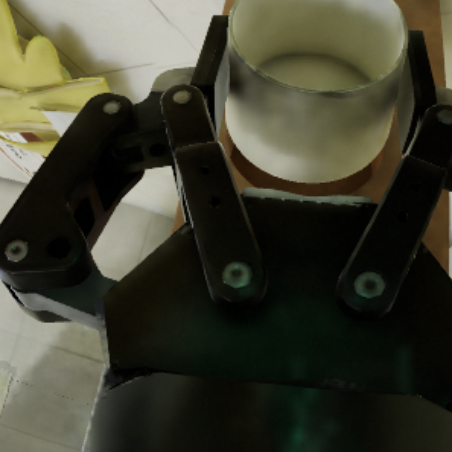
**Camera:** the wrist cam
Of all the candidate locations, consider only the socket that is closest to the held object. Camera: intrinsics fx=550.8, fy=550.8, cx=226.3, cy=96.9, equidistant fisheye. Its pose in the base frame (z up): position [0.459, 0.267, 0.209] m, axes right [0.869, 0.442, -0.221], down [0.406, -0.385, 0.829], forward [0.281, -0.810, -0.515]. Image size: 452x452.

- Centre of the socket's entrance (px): [305, 134]
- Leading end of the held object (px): [307, 115]
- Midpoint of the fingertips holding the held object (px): [315, 38]
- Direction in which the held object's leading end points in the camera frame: [0.07, 0.52, 0.85]
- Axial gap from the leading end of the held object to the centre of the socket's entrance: 25.4 mm
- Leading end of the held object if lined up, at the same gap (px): [309, 102]
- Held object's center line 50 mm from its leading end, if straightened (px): [318, 29]
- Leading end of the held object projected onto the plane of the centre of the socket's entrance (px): [303, 146]

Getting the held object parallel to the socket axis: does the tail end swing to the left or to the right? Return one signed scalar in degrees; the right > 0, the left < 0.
1

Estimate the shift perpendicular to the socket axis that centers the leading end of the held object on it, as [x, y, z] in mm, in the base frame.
[-0.2, -0.1, -5.6]

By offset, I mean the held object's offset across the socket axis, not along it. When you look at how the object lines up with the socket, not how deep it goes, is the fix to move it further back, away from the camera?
Yes

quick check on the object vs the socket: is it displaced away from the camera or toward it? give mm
toward the camera, 5.6 mm

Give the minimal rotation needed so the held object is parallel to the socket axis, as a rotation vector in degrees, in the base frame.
[-1, -1, -1]

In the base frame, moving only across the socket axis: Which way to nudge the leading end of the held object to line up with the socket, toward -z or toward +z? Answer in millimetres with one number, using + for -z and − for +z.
5.6
